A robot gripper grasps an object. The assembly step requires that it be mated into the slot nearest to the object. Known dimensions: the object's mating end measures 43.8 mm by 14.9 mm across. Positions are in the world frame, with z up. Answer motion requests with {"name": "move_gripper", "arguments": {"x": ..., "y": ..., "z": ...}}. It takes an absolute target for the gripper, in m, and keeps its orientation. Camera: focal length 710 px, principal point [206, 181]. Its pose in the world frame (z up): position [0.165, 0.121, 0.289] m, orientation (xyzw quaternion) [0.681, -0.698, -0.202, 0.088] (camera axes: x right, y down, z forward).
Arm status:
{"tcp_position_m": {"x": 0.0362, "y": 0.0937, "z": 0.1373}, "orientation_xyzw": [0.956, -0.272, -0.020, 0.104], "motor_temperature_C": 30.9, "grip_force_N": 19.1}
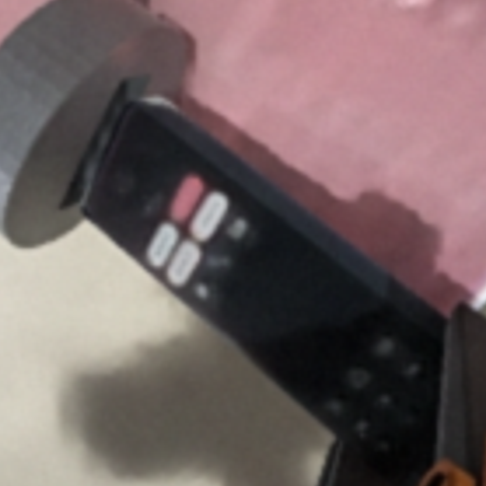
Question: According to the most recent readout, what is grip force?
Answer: 19.1 N
